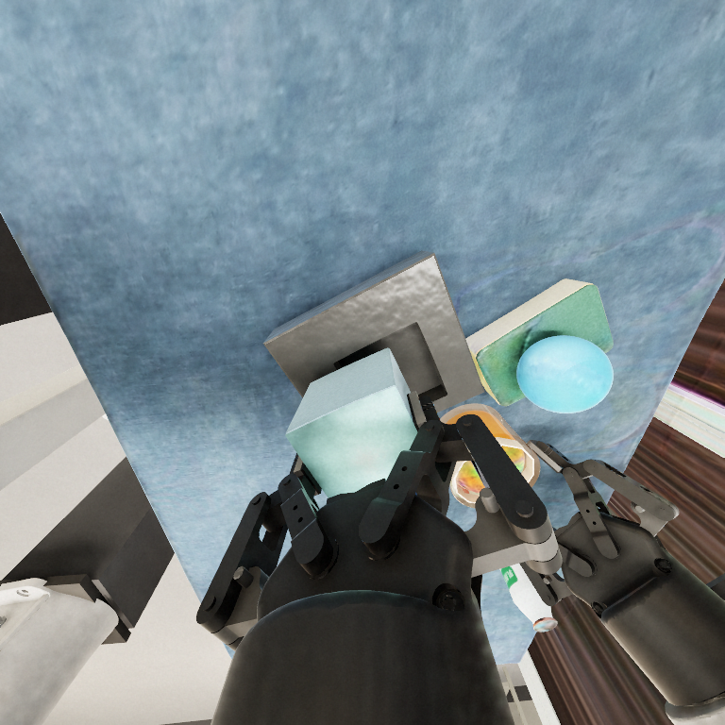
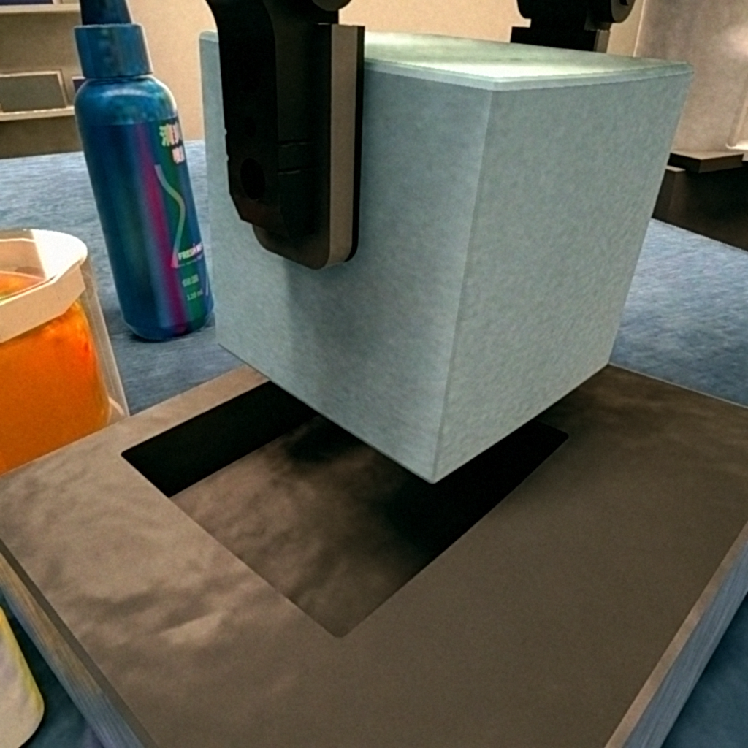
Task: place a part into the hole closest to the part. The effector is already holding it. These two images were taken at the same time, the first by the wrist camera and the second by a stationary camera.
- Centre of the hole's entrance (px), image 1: [393, 379]
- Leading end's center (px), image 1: [367, 400]
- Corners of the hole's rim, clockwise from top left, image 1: [332, 362], [417, 320], [449, 394], [373, 428]
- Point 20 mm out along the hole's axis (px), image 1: [397, 391]
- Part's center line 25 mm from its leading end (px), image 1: [367, 417]
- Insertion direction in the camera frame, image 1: [-0.06, -0.42, 0.91]
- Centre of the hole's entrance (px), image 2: [344, 445]
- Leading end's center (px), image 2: [413, 356]
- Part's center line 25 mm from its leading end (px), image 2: [423, 262]
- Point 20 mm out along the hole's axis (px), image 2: [338, 371]
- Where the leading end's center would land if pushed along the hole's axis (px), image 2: [414, 400]
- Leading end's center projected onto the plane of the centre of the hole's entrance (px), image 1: [366, 392]
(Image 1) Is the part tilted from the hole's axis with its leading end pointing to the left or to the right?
Right
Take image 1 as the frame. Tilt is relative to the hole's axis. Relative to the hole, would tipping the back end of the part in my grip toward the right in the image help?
Yes
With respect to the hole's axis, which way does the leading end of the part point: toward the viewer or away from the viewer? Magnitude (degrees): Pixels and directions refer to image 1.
4° away
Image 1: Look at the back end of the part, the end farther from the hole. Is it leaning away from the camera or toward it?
Toward it
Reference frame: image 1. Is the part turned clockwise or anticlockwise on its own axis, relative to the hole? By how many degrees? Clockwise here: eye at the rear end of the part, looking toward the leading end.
1° clockwise
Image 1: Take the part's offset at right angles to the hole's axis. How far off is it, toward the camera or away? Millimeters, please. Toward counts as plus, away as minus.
-6.9 mm
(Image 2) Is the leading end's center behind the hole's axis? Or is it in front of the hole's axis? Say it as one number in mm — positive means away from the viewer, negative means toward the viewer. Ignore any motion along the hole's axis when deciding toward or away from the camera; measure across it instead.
+19.1
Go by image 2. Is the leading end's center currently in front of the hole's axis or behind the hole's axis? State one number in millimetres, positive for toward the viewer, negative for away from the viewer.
-19.1
